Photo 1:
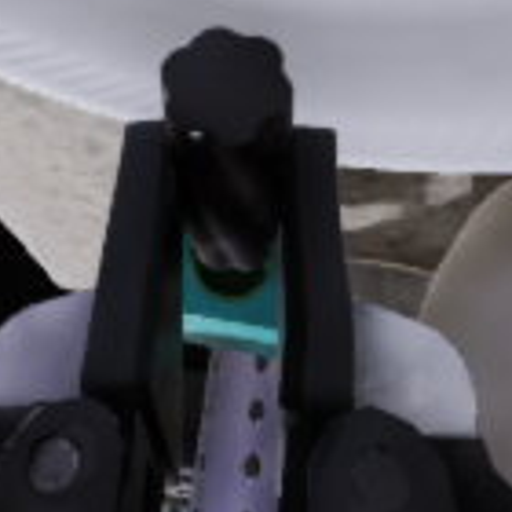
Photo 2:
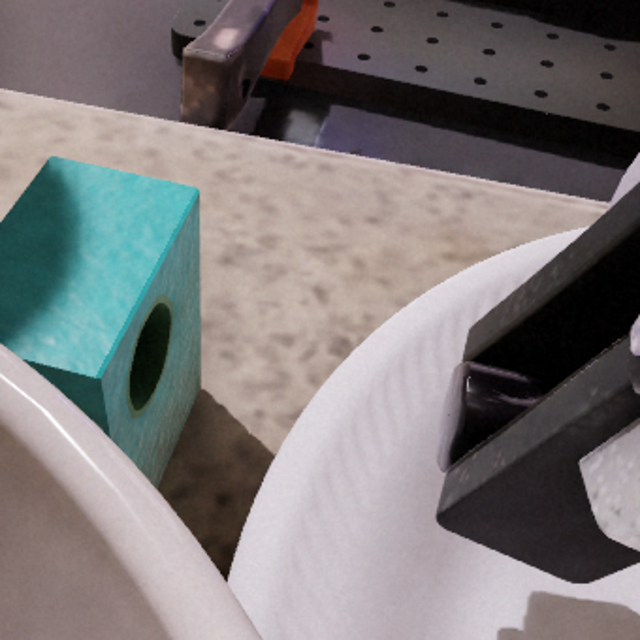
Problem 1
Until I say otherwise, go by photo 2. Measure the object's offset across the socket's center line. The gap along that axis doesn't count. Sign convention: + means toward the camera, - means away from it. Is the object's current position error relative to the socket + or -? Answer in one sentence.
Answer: The error is +.

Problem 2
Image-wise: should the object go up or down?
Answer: Down

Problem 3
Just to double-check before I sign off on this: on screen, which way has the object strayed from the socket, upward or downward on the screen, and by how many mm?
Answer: Upward, 2.4 mm
